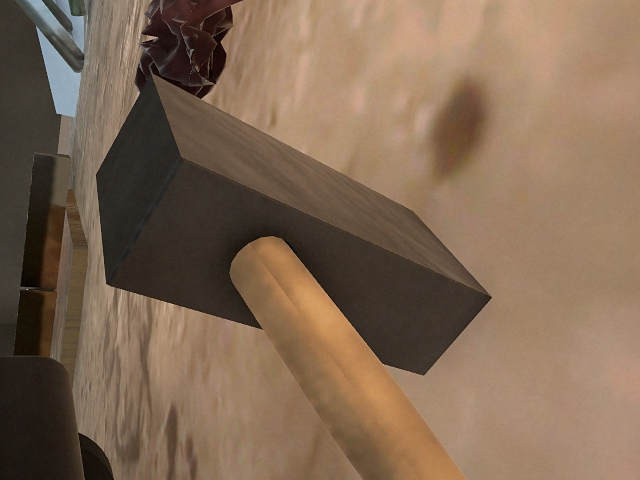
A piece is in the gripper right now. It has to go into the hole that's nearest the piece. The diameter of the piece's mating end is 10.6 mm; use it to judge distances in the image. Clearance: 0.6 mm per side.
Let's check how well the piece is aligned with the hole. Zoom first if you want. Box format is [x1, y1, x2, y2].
[150, 110, 520, 480]
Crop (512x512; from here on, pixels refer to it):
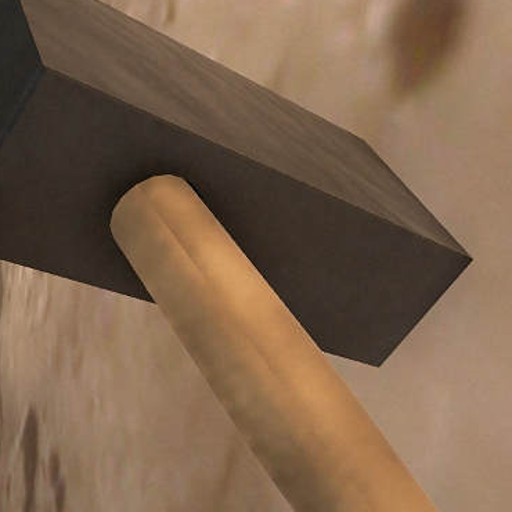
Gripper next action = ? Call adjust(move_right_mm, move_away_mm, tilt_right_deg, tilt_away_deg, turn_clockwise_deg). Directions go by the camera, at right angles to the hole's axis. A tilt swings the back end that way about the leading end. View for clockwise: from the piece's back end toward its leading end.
adjust(0.5, 3.2, -8, -9, 0)
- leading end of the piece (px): (152, 211)
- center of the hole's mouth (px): (159, 217)
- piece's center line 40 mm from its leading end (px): (358, 497)
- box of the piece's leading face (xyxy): [109, 175, 193, 246]
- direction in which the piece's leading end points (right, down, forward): [-0.51, -0.59, 0.63]
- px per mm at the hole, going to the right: 8.2
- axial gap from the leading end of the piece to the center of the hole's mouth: 0.0024 m
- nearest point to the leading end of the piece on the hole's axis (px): (165, 229)
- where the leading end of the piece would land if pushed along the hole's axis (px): (147, 200)
